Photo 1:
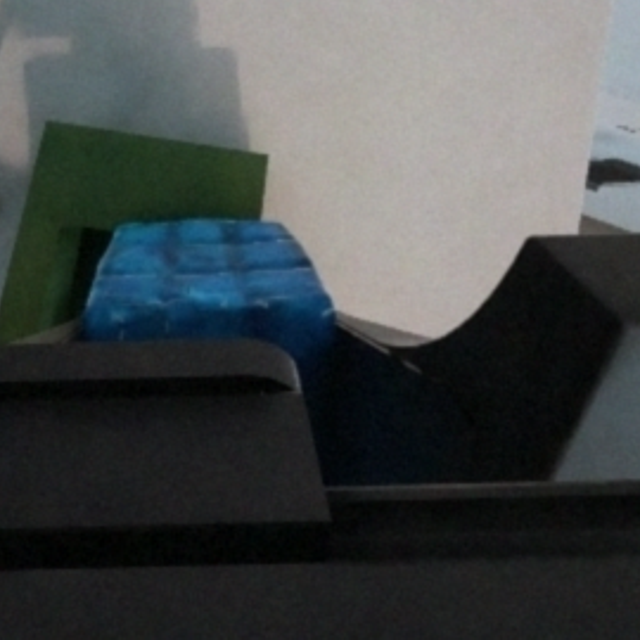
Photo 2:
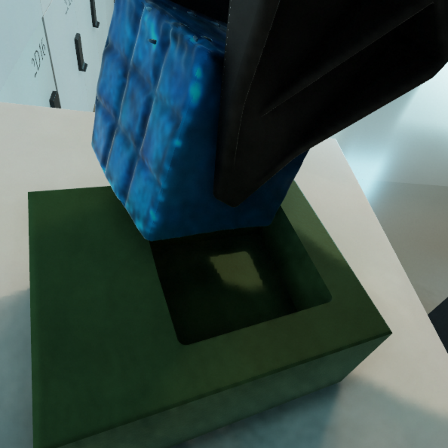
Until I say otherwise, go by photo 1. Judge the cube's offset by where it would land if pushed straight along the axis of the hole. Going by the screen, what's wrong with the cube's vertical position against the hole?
It's high

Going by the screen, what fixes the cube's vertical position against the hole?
Bring it lower

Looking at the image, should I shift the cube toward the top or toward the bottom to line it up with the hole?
Shift it toward the bottom of the image.

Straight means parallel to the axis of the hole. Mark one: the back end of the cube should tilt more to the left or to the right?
left

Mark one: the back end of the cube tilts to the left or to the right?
right

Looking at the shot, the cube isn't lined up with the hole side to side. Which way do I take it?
Left

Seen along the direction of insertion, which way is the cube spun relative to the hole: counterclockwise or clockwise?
It's spun counterclockwise.

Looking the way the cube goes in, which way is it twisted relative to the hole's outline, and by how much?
Counterclockwise, 10°

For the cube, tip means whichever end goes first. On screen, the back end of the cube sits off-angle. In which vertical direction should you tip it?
Up

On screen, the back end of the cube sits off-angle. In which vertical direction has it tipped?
Down

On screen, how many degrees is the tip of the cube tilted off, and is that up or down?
15°, up
